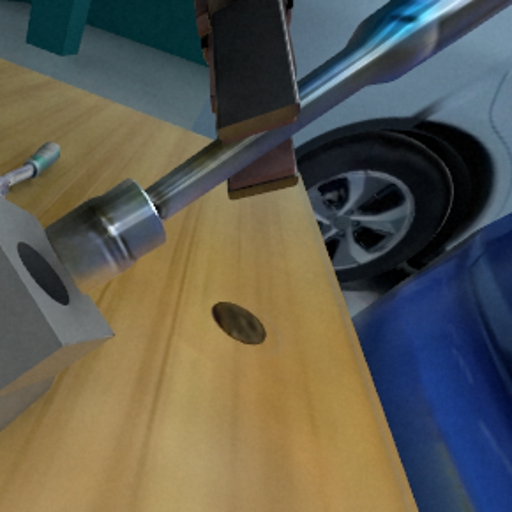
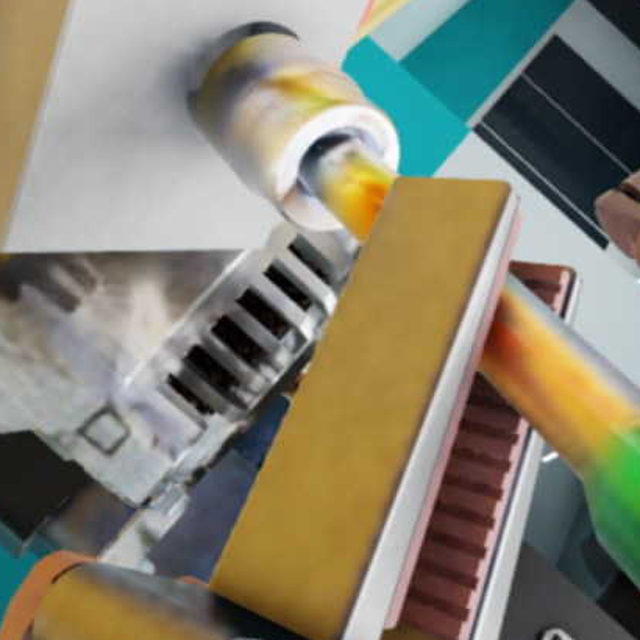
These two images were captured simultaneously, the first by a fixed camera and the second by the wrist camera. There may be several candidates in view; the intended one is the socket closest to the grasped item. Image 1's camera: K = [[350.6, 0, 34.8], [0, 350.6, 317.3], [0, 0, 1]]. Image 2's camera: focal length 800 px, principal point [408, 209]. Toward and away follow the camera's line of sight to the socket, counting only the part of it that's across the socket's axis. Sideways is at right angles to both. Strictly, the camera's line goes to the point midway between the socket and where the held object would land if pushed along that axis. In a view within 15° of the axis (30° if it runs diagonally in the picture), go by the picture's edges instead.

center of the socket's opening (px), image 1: [44, 273]
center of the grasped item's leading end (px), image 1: [65, 262]
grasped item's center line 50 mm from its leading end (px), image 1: [183, 187]
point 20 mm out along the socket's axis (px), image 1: [83, 240]
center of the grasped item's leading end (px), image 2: [263, 99]
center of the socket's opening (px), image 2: [250, 86]
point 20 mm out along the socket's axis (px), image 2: [296, 128]
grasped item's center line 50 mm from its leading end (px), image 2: [377, 204]
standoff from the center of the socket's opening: 0.89 cm
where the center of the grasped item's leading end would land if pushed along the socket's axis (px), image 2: [243, 81]
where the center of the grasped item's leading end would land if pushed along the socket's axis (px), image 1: [48, 275]
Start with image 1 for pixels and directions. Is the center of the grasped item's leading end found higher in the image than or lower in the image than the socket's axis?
lower
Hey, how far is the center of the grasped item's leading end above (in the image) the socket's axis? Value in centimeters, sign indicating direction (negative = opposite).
-0.17
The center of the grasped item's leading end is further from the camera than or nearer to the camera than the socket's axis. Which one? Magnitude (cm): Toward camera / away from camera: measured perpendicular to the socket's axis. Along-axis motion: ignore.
further, 0.20 cm
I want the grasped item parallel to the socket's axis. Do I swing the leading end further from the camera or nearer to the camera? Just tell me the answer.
further
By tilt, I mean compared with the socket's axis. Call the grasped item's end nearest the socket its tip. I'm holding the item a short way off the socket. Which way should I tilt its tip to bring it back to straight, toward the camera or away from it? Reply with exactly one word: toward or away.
away
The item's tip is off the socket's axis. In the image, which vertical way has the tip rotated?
Up
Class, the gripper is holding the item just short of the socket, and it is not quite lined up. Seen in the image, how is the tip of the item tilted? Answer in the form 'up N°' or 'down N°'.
up 7°
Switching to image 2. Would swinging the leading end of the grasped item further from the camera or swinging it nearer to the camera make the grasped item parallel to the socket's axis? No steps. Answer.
nearer
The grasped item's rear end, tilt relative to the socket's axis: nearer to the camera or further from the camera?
nearer
